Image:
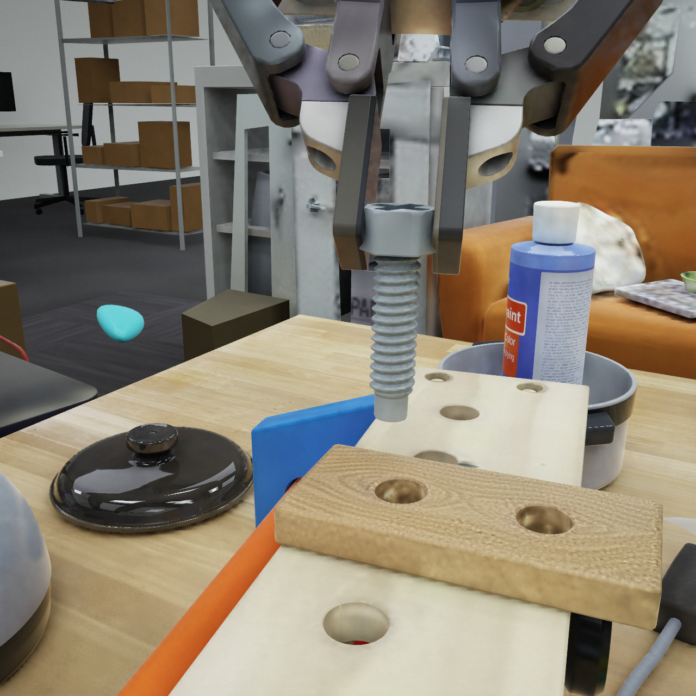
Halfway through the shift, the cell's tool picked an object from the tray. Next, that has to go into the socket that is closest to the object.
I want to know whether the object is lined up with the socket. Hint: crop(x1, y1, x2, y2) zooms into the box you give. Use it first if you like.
crop(230, 280, 520, 570)
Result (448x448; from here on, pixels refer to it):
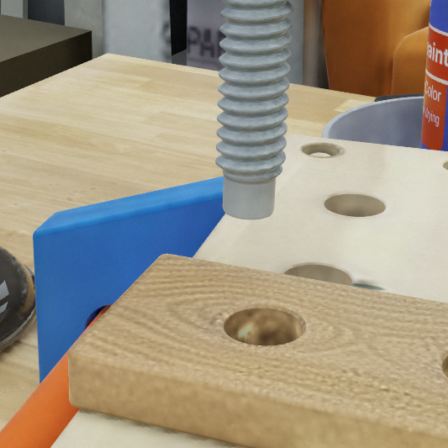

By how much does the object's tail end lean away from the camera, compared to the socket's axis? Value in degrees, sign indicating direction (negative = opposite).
1.2
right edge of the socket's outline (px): x=303, y=325
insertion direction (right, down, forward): [0.00, 0.95, 0.31]
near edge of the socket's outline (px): x=263, y=344
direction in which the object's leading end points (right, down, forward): [-0.02, 0.96, 0.29]
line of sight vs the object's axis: 67.9 deg
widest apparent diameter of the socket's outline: 80 px
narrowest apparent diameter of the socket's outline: 39 px

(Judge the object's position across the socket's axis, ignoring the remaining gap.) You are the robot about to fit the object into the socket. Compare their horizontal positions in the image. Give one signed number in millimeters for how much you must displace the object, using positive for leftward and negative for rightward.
-2.9 mm

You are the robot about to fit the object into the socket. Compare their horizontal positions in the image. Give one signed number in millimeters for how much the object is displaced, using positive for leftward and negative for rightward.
+2.9 mm
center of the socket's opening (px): x=263, y=324

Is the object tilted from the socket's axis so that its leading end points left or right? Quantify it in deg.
left, 1.1 deg
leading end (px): x=248, y=211
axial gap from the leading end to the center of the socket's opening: 1.95 cm
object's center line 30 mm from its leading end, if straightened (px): x=252, y=32

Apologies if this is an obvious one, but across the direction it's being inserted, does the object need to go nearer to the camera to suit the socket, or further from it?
nearer

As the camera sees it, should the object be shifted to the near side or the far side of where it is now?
the near side
